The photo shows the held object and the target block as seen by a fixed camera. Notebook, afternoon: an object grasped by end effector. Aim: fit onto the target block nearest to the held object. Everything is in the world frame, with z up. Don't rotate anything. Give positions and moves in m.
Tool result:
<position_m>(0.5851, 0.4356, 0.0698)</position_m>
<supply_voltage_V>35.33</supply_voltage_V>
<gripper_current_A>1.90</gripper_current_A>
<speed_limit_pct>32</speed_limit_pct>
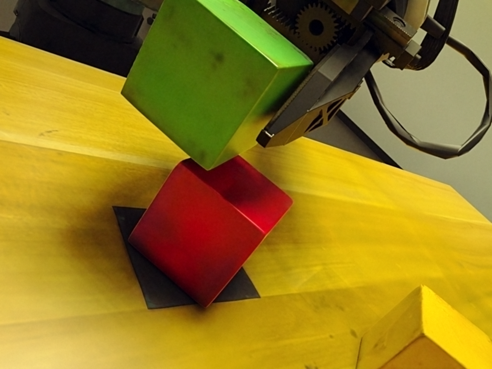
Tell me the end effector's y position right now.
0.4356

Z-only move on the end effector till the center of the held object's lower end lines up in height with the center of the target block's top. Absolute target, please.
(0.5851, 0.4356, 0.0619)
